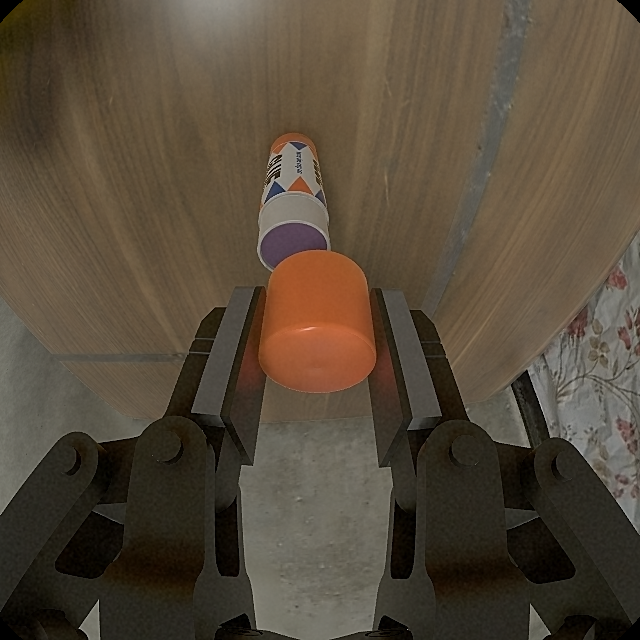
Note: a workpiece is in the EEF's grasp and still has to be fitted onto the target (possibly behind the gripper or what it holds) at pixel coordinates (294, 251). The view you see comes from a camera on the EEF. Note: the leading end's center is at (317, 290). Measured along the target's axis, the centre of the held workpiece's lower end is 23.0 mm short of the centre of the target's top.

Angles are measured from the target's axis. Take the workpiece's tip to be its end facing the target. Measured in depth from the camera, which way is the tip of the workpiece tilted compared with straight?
Away from the camera

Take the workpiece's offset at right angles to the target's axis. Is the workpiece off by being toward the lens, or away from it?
Toward the lens, 4.1 mm.

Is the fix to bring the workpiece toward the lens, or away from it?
Away from the lens, 4.1 mm.

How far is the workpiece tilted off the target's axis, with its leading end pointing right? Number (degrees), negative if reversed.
4

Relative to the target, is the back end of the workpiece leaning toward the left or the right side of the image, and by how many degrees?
Toward the left side, 4 degrees

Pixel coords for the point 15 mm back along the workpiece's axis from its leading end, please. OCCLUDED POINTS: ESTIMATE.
(317, 332)

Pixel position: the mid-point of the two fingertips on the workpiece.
(317, 332)

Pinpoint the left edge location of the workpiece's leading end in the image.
(268, 291)

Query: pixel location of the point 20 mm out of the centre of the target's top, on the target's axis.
(295, 294)

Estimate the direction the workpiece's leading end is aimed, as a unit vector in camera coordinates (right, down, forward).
[0.00, -0.74, 0.68]

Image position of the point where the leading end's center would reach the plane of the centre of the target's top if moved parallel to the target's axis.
(312, 240)
